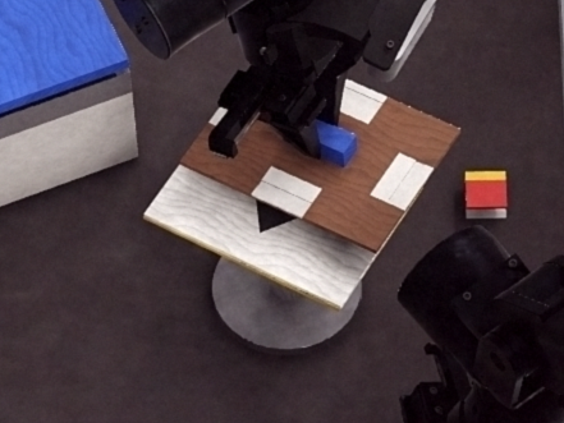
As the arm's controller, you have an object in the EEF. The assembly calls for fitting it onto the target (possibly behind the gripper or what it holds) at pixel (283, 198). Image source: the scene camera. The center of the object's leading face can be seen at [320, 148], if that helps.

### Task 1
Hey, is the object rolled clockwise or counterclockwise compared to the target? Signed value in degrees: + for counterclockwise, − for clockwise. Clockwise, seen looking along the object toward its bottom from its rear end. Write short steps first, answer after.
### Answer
Across its bottom, its midline runs from [223, 105] to [419, 192]
Matched to the target, that would run from [223, 106] to [419, 191]
So it's rolled about 1° clockwise
Answer: -1

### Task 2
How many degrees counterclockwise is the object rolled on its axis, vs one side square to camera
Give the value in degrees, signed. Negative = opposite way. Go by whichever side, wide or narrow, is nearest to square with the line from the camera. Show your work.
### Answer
Across its bottom, its midline runs from [223, 105] to [419, 192]
Square to the camera, that would run from [207, 156] to [433, 140]
So it's rolled about 34° clockwise
Answer: -34

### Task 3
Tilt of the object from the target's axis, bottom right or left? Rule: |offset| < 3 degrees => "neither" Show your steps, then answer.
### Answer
Bottom at [320, 148]
10 mm back along its center line: [319, 139]
If it were straight, that would be at [320, 139]
The difference has a component of 0.4 px left
At about 1.62 px/mm, that's 0.4 / 1.62 = 0.2 mm
Its rear end leans asin(0.2 / 10) = 1° that way, so its bottom points right
Answer: neither

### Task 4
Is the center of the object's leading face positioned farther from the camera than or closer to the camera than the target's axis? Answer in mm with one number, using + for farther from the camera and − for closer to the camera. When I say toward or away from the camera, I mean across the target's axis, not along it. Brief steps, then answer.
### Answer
Bottom at [320, 148], target at [283, 198]
Gap along the axis ≈ 18.9 mm
Pushed straight on, it lands at [320, 166]
Its miss has a component of 30.5 px farther from the camera
Scale that way ≈ 1.32 px/mm
Offset = 30.5 / 1.32 = 23.1 mm
Answer: 23.1
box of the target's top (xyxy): [142, 94, 424, 307]
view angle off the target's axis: 35 degrees
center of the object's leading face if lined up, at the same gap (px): [283, 180]
